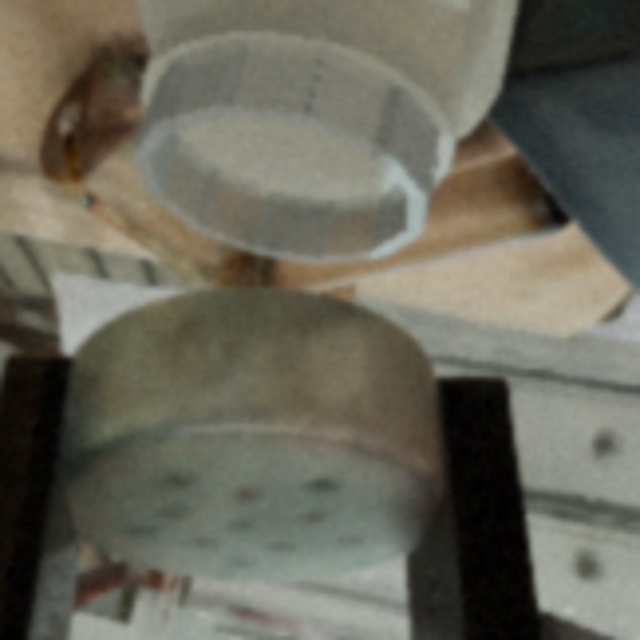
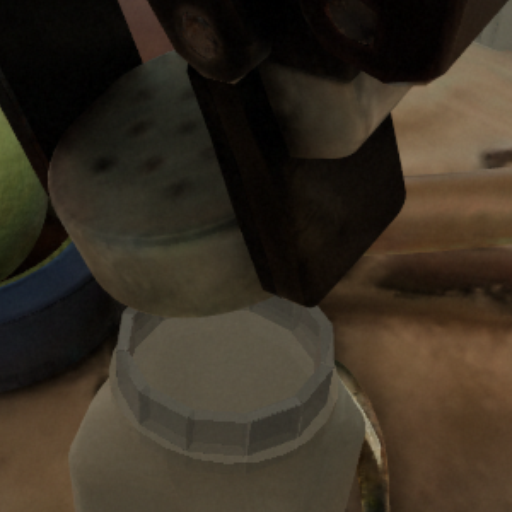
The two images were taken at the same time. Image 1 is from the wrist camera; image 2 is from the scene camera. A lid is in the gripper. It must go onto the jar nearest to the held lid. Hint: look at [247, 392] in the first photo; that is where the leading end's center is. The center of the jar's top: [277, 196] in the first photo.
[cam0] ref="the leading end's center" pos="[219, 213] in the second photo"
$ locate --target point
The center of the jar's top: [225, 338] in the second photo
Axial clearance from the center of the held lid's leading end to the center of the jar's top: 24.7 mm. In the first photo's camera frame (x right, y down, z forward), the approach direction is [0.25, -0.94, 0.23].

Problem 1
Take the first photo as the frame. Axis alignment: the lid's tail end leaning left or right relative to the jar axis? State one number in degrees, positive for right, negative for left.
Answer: 11
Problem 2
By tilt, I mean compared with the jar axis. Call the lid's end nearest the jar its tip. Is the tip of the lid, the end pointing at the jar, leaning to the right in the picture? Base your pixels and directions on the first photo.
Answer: No
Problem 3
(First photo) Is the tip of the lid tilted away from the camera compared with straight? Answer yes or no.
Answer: yes
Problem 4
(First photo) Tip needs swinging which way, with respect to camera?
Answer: Toward the camera.
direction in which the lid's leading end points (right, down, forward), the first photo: [0.06, -0.86, 0.50]
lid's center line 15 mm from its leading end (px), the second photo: [187, 136]
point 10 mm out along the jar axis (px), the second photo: [228, 293]
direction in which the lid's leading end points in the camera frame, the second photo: [0.39, 0.57, 0.73]
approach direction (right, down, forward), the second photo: [0.05, 0.65, 0.76]
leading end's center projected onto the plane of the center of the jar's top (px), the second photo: [212, 332]
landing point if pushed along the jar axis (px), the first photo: [296, 198]
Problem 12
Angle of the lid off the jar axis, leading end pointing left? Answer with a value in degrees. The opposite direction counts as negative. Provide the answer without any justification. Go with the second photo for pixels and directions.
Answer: -19
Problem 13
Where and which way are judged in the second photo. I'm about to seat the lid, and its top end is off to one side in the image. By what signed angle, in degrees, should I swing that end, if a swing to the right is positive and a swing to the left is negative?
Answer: 19°
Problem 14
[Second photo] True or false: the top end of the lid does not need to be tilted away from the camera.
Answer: False
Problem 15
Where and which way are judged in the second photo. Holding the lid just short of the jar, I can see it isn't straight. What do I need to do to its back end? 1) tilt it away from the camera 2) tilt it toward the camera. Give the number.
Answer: 1
